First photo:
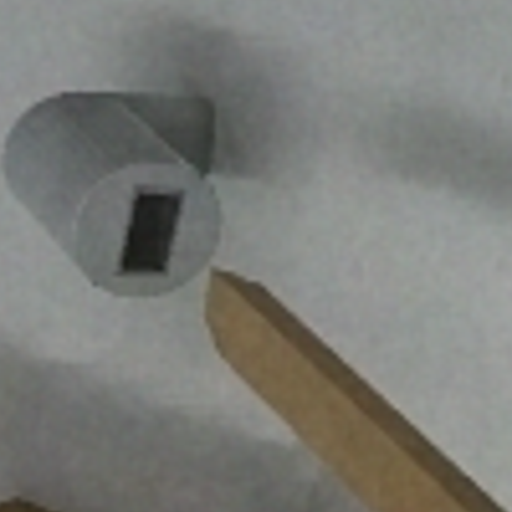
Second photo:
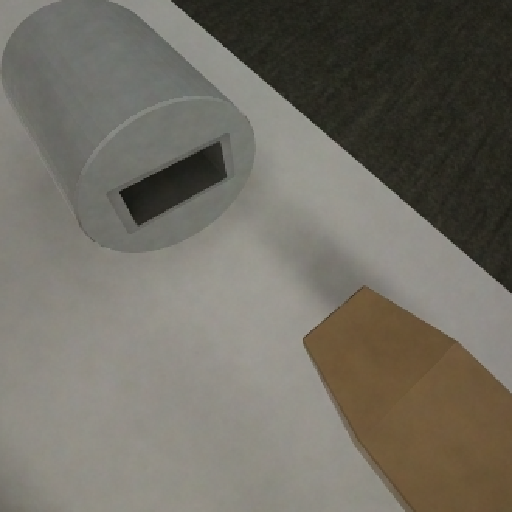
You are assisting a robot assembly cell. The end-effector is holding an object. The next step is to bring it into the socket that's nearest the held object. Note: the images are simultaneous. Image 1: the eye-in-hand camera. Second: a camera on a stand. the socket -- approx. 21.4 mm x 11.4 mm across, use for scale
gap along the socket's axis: 41 mm
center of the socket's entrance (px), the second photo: (178, 183)
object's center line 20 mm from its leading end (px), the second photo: (441, 433)
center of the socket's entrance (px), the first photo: (150, 232)
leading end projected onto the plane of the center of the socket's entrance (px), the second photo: (194, 155)
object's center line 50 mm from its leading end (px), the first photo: (325, 403)
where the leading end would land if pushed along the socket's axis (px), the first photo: (134, 214)
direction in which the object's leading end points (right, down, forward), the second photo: [-0.63, -0.63, 0.45]
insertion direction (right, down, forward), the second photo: [-0.63, -0.63, 0.46]
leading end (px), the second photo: (333, 313)
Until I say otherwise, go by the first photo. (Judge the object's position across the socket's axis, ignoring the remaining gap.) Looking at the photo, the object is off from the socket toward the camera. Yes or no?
Yes
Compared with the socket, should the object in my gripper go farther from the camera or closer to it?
It should go farther from the camera.
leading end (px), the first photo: (211, 292)
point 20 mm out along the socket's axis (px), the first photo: (187, 269)
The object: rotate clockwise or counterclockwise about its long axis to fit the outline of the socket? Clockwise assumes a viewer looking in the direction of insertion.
clockwise
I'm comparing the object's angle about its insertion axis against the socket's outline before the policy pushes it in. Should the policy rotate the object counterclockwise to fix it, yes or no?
No.
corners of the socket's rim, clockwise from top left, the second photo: (118, 191), (220, 140), (227, 177), (137, 226)
